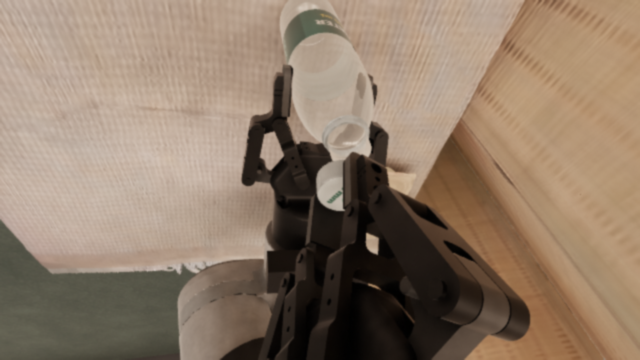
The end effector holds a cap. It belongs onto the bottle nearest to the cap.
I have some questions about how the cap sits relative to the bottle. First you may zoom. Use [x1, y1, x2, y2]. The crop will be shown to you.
[260, 80, 400, 220]
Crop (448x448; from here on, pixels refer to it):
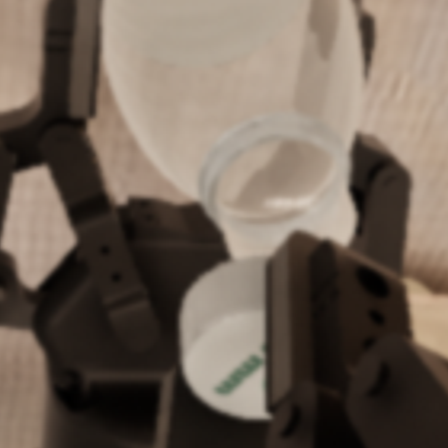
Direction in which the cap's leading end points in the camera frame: [0.01, -0.72, 0.70]
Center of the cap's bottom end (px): [264, 315]
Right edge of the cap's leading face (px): [347, 300]
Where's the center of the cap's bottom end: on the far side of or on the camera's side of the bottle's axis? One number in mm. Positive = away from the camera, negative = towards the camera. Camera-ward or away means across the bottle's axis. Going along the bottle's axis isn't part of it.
0.6
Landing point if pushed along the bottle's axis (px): [246, 246]
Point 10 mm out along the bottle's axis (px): [302, 265]
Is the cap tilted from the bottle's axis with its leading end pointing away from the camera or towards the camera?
Away
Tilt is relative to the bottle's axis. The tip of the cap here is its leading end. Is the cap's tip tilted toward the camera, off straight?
No.
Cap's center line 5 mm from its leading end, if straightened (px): [269, 335]
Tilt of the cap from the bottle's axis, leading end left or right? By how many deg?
Right, 8 degrees
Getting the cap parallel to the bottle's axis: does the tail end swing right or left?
Right
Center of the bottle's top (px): [291, 230]
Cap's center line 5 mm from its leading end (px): [265, 335]
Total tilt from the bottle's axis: 8 degrees
